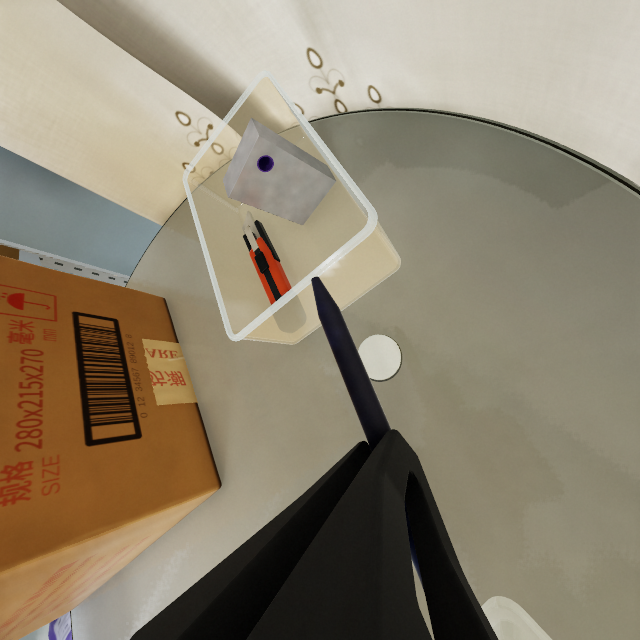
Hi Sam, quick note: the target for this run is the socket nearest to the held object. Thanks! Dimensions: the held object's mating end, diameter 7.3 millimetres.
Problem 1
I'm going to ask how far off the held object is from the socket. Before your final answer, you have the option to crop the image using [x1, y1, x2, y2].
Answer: [210, 100, 480, 370]
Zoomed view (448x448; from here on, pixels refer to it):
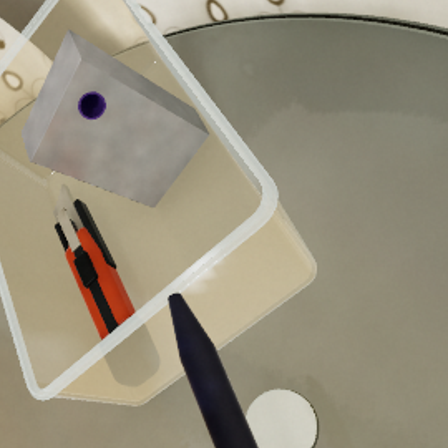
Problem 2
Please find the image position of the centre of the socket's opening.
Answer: [92, 106]
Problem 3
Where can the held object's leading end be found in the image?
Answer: [173, 293]
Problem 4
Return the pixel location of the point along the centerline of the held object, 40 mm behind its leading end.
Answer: [227, 426]
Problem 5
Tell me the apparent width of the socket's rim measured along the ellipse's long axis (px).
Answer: 24 px
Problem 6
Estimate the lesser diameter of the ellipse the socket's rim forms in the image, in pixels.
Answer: 23 px
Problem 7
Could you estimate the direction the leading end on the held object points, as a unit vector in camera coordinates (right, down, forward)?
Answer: [-0.35, -0.88, 0.34]
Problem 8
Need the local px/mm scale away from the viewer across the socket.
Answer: 2.7
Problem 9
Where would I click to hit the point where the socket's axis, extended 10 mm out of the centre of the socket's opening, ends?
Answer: [99, 122]
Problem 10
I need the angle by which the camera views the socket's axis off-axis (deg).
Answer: 33.9°
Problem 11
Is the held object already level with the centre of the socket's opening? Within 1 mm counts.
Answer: no
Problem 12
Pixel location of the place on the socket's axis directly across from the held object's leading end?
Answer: [174, 298]
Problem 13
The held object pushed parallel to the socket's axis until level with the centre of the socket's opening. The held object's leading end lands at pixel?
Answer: [90, 100]
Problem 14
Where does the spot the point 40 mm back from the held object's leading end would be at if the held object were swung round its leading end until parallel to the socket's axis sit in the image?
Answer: [228, 422]
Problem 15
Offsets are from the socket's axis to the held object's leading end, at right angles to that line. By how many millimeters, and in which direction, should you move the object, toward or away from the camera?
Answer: 2 mm away from the camera
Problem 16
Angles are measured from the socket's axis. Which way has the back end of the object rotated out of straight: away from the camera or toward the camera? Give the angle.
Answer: Away from the camera, 4.8°
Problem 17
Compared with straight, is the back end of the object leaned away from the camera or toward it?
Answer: Away from the camera
